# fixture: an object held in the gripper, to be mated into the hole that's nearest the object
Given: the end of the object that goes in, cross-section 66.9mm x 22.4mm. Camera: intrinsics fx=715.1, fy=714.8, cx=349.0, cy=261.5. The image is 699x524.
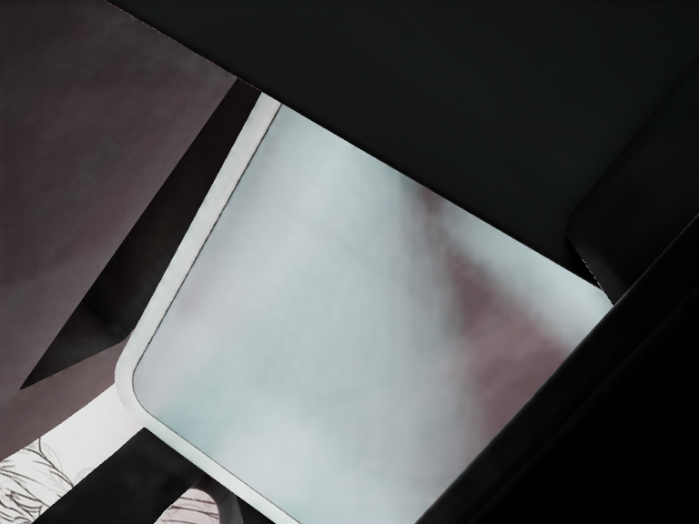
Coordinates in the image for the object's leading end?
(227,201)
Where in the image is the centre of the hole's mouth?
(206,185)
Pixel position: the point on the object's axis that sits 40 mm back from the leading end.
(455,362)
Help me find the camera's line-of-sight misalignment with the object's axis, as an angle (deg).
76°
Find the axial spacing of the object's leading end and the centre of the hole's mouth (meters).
0.0034 m
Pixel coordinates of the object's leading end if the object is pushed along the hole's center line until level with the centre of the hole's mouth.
(210,186)
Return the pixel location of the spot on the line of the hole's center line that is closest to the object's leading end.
(223,201)
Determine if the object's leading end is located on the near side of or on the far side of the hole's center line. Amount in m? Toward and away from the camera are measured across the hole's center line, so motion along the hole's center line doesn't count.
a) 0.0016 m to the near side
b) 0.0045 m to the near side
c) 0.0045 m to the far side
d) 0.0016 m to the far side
d
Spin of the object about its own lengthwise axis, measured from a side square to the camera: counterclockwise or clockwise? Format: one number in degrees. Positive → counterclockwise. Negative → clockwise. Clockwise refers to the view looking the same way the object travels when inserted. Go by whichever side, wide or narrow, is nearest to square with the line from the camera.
25
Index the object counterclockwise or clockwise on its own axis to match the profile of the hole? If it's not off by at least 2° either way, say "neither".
Clockwise
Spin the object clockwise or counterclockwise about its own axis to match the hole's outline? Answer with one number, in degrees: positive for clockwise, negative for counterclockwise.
7
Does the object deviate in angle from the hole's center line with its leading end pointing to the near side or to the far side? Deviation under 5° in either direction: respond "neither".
neither
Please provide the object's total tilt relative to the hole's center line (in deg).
6°
